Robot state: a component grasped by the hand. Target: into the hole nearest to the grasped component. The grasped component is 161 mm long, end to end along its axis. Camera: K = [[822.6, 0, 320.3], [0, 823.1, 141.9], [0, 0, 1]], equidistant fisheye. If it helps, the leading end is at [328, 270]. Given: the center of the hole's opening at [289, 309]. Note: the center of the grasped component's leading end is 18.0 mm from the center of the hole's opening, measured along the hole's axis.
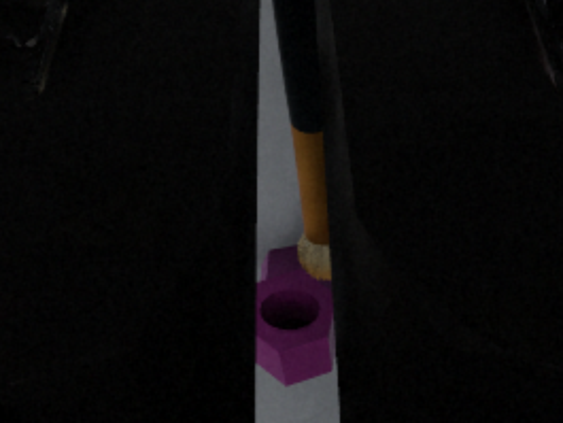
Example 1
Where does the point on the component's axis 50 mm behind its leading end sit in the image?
[311, 122]
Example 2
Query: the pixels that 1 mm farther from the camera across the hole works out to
3.6
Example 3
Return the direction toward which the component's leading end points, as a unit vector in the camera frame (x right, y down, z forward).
[0.07, 0.62, 0.78]
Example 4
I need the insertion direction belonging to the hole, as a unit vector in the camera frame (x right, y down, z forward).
[0.06, 0.67, 0.74]
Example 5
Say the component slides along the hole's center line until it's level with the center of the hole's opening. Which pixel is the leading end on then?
[332, 312]
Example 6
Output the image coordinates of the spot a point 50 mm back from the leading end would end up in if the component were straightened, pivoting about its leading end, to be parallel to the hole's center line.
[312, 108]
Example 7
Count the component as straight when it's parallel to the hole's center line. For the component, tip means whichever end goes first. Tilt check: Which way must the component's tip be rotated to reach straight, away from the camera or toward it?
The tip must be rotated 4° toward the camera.
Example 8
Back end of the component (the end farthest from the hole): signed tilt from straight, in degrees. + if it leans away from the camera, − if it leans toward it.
-4°
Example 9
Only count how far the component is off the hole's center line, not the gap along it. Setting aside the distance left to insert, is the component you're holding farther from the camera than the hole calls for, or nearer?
Nearer
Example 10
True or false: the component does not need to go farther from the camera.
False
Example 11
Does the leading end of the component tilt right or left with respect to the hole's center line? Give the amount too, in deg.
right, 1 deg
